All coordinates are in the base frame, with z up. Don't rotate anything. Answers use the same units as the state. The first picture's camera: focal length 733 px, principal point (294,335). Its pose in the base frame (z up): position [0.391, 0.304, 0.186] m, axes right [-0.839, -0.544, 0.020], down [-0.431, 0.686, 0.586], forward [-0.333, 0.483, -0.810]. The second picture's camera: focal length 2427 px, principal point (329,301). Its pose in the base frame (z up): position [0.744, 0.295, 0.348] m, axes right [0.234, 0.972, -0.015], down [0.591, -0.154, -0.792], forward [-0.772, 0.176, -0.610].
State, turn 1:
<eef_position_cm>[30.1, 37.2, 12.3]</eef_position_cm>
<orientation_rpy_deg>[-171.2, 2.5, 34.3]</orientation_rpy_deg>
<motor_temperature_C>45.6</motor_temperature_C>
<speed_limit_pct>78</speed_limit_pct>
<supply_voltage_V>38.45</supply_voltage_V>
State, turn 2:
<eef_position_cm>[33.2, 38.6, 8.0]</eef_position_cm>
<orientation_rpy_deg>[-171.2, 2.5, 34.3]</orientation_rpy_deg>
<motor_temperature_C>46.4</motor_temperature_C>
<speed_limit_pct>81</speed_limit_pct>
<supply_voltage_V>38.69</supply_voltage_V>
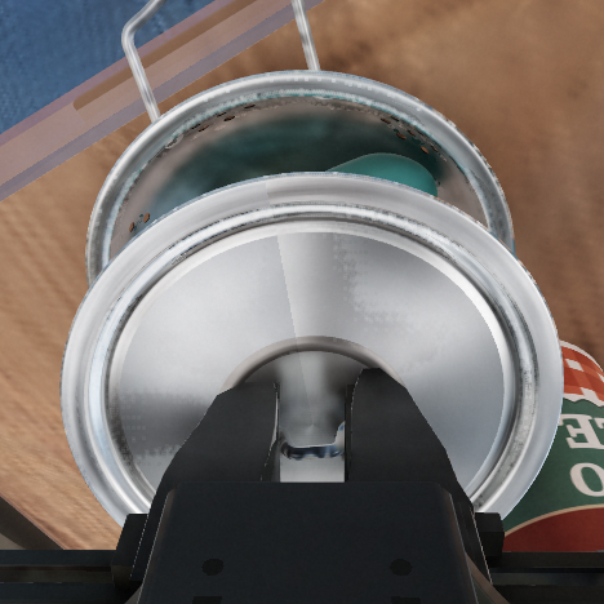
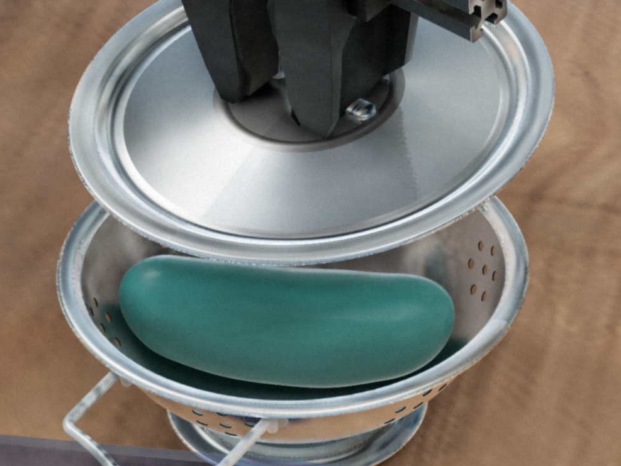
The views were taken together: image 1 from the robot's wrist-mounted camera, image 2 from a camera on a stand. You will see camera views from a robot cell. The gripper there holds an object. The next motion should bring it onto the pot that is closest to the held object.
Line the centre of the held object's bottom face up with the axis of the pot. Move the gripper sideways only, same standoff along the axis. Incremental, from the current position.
[0.5, -0.6, 0.0]
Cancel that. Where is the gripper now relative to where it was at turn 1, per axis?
[3.1, 1.4, -4.3]
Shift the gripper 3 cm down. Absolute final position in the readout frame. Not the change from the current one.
[33.2, 38.6, 5.0]
